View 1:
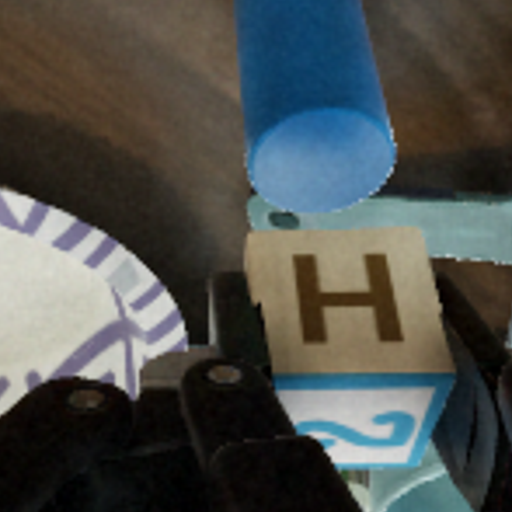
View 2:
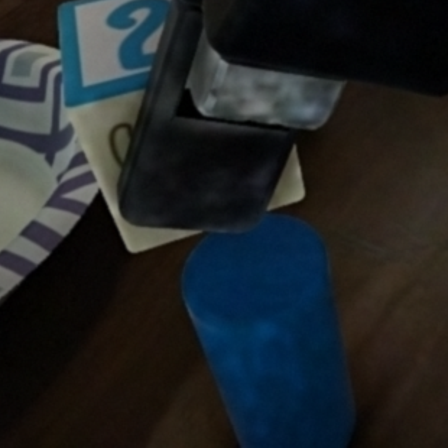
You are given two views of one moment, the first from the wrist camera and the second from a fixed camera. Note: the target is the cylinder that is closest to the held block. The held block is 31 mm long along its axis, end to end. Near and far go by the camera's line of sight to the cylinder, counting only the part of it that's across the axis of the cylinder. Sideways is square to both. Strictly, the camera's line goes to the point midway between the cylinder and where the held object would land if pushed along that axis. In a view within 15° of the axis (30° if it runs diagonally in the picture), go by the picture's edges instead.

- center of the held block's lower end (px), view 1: (323, 279)
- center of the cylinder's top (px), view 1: (321, 166)
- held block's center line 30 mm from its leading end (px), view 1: (345, 423)
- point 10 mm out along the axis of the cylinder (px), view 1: (327, 202)
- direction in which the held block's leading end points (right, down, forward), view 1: [-0.01, -0.78, 0.63]
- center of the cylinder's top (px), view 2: (254, 264)
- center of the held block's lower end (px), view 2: (205, 170)
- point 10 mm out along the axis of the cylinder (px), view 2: (244, 230)
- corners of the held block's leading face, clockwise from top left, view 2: (113, 144), (264, 99), (307, 201), (130, 260)
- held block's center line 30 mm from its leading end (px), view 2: (159, 30)
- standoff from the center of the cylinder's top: 25.6 mm
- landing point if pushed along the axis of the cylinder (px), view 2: (233, 264)
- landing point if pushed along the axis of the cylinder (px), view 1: (309, 179)

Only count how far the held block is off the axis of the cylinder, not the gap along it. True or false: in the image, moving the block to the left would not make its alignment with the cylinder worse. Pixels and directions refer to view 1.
False

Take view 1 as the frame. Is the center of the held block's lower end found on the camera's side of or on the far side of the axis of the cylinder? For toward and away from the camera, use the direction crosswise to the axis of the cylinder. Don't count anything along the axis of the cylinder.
far side
